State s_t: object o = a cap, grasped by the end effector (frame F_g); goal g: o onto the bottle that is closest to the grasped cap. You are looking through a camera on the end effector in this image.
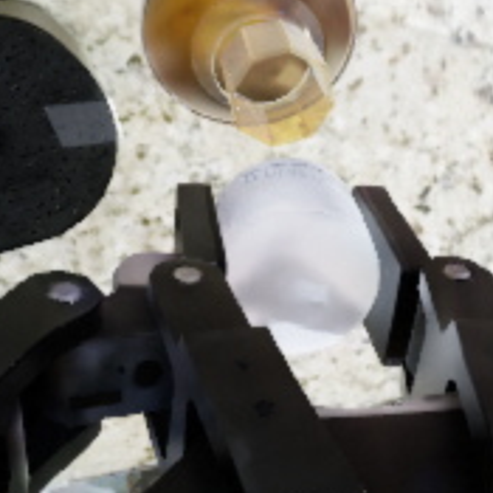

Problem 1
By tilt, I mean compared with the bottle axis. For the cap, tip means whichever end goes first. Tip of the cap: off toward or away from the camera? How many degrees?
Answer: Away, 6°
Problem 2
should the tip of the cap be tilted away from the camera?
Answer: no
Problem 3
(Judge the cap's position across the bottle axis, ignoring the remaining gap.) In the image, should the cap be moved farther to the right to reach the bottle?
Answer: Yes
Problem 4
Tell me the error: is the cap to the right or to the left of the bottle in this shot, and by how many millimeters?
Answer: To the left, 7.7 millimeters
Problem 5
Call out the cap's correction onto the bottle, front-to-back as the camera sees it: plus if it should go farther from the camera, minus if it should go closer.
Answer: -12.5 mm
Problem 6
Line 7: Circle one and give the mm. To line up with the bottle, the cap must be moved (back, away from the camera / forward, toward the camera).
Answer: Forward, toward the camera, 12.5 mm
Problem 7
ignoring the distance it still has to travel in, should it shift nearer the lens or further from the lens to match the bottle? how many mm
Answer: nearer the lens, 12.5 mm
